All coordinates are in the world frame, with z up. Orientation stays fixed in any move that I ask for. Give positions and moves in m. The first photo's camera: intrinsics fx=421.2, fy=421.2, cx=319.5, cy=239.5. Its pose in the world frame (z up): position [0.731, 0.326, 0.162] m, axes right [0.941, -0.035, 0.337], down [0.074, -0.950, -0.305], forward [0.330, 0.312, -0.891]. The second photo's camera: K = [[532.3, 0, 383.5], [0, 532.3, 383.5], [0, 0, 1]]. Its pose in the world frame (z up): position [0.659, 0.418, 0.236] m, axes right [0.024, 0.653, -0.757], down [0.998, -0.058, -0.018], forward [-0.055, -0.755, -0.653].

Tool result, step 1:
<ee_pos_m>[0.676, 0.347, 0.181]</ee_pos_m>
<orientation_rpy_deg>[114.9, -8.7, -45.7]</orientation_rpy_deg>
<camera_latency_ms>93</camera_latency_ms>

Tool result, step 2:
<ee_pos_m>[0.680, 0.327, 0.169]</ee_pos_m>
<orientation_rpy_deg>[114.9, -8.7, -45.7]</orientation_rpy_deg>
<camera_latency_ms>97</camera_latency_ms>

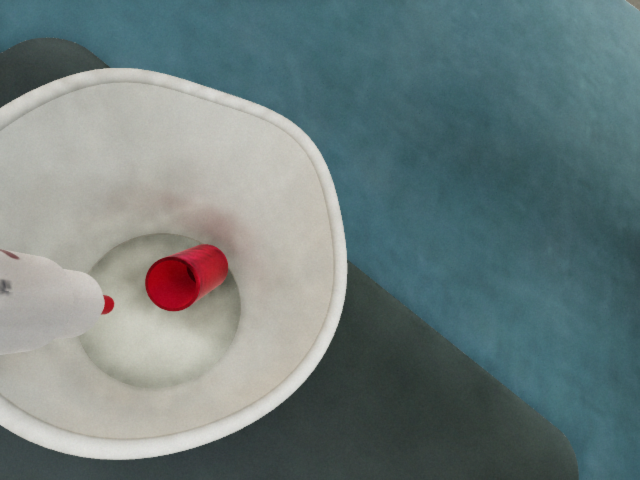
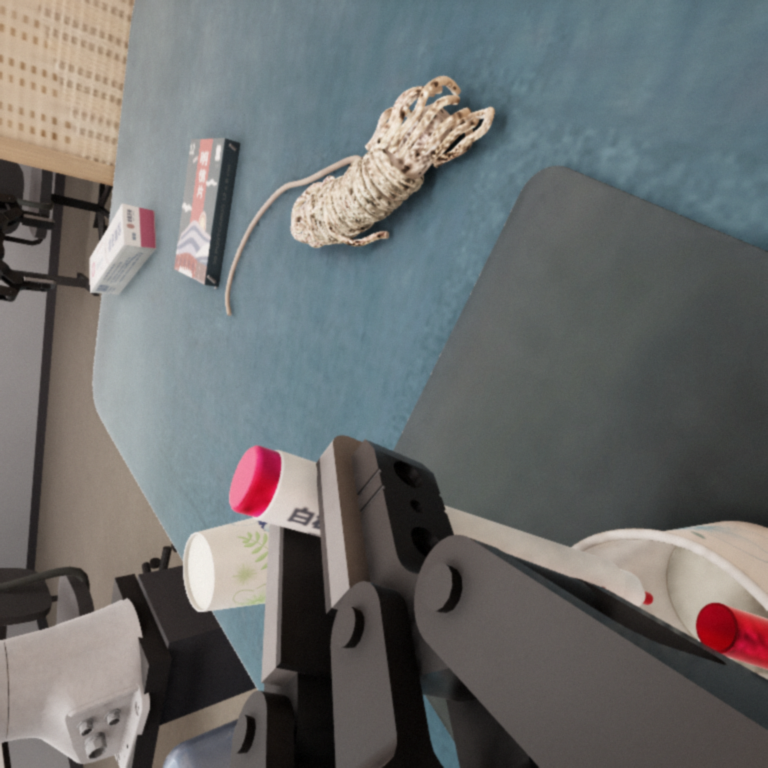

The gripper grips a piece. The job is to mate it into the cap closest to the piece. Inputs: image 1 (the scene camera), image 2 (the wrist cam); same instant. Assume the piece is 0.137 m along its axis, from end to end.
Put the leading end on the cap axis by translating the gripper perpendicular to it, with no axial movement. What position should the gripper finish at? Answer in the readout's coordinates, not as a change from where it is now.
[0.682, 0.325, 0.169]
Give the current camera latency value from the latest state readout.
97 ms
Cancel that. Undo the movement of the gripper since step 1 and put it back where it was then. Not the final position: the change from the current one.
[-0.004, 0.020, 0.012]
